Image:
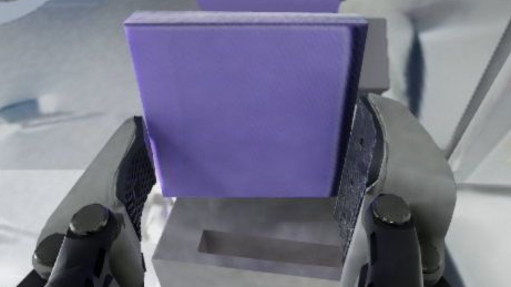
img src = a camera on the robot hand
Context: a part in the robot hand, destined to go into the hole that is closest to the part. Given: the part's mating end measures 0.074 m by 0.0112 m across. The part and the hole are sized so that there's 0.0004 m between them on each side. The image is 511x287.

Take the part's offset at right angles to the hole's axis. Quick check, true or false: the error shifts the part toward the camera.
False
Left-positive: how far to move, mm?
-11.4 mm
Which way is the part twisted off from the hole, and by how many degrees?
Counterclockwise, 7°
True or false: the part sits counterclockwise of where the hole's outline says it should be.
True.
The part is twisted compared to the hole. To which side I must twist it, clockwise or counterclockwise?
Clockwise
